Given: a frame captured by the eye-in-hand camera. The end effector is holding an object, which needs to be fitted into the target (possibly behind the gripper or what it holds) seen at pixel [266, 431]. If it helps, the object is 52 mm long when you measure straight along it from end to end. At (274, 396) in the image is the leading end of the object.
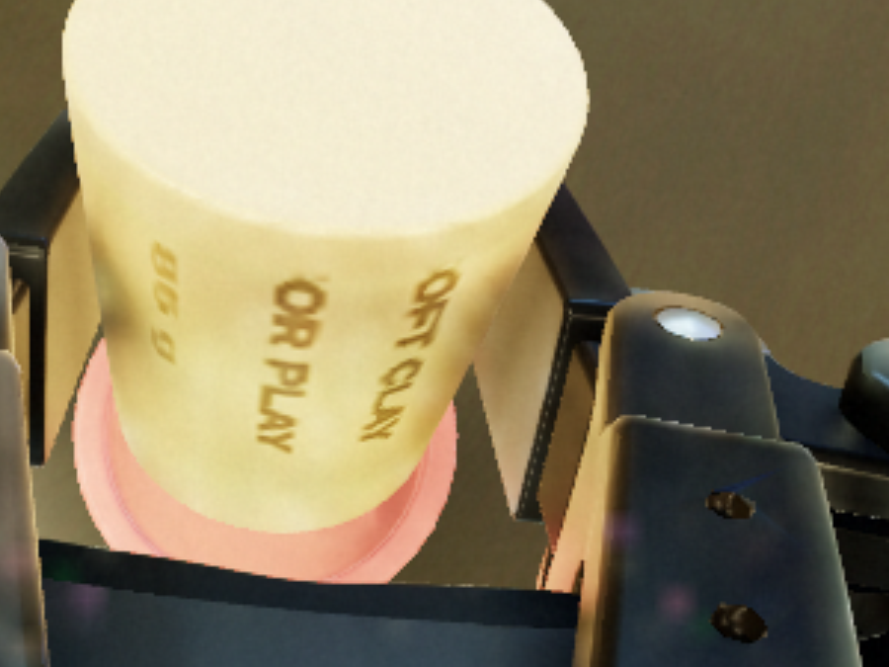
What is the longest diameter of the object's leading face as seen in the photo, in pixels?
316 px

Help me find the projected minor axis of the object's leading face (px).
254 px

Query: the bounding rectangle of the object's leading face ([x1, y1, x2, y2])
[115, 278, 431, 534]

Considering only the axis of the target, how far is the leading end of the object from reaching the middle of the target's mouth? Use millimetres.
Hard to tell when looking along the axis: probably 15 to 32 mm. A side view would settle it.

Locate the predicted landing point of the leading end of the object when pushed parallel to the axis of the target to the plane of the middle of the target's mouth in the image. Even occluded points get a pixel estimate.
(266, 433)

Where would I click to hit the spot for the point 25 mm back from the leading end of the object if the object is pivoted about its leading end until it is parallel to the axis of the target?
(286, 343)

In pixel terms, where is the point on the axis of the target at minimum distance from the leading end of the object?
(274, 394)

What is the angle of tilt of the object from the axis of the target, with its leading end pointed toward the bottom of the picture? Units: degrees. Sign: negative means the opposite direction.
23

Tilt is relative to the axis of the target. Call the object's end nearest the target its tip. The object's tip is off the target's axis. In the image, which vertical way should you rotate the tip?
Up

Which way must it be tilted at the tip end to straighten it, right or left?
right

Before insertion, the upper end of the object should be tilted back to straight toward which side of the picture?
Left
